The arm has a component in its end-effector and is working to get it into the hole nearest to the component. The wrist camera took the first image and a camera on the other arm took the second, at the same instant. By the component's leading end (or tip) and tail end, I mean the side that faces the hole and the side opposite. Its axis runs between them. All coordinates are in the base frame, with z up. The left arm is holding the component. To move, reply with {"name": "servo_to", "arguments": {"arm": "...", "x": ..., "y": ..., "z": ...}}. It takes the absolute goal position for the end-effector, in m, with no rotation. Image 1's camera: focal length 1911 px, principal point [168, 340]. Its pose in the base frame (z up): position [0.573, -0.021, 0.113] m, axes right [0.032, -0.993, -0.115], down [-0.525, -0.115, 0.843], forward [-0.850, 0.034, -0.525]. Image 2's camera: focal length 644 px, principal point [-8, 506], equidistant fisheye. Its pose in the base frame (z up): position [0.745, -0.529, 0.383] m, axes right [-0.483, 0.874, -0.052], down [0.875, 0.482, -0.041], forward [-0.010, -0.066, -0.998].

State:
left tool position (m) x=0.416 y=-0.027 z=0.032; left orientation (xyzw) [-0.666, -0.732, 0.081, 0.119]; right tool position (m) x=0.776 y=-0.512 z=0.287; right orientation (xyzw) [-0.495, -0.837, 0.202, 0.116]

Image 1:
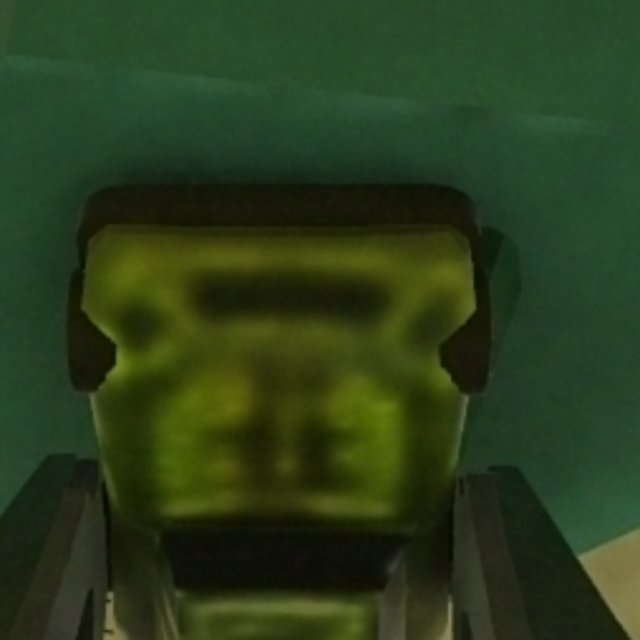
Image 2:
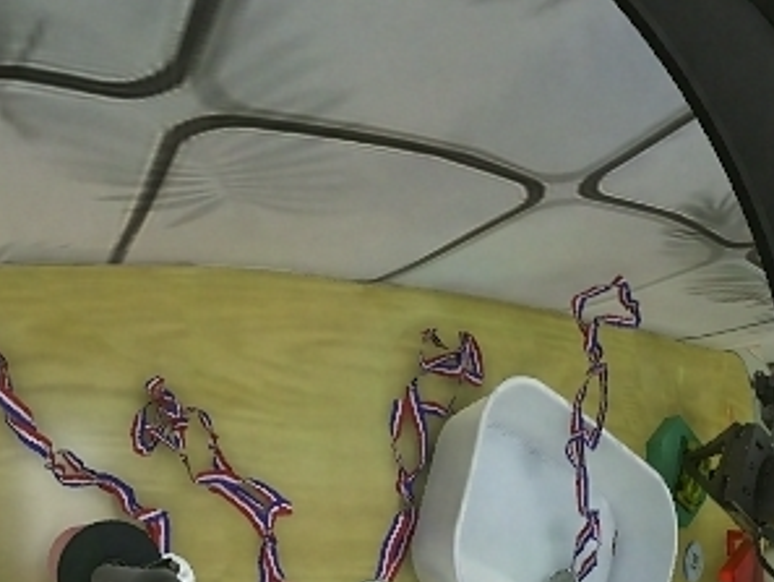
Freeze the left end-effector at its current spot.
{"name": "servo_to", "arguments": {"arm": "left", "x": 0.416, "y": -0.027, "z": 0.032}}
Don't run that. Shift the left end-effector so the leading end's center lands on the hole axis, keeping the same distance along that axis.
{"name": "servo_to", "arguments": {"arm": "left", "x": 0.410, "y": -0.028, "z": 0.032}}
